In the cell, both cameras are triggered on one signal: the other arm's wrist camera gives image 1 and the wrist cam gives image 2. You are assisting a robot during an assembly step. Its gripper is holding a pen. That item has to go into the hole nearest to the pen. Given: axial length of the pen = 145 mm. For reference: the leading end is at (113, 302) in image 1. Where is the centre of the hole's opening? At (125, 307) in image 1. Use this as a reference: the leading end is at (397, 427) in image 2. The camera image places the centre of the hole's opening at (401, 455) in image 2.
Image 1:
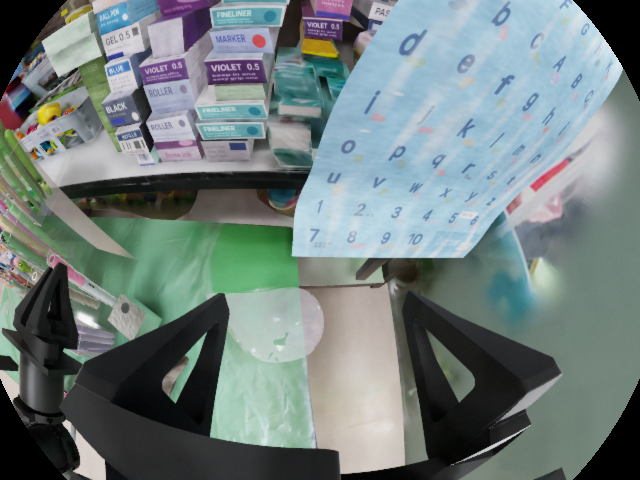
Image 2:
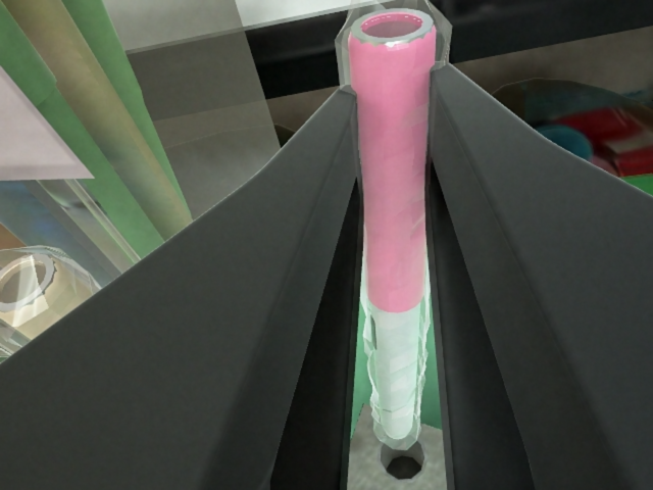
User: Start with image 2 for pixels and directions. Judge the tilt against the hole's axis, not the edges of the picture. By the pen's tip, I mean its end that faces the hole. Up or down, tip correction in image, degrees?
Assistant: Up 5.1°
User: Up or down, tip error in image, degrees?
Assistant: Down 5.1°
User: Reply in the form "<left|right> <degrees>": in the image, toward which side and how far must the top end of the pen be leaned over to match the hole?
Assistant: left 2.6
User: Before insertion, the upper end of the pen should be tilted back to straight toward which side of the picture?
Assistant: Left
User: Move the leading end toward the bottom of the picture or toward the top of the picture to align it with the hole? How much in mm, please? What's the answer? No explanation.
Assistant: 1.8 mm down
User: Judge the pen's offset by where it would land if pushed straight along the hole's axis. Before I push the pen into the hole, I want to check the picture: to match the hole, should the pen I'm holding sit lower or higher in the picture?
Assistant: lower
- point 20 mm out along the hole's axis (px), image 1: (118, 305)
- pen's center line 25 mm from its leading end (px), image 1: (104, 296)
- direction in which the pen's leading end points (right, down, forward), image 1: [-0.20, 0.50, 0.84]
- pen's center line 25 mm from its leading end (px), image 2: (396, 396)
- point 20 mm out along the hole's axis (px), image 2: (400, 442)
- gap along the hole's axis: 31.9 mm
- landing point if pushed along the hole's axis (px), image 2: (400, 451)
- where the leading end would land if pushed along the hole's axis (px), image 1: (125, 306)
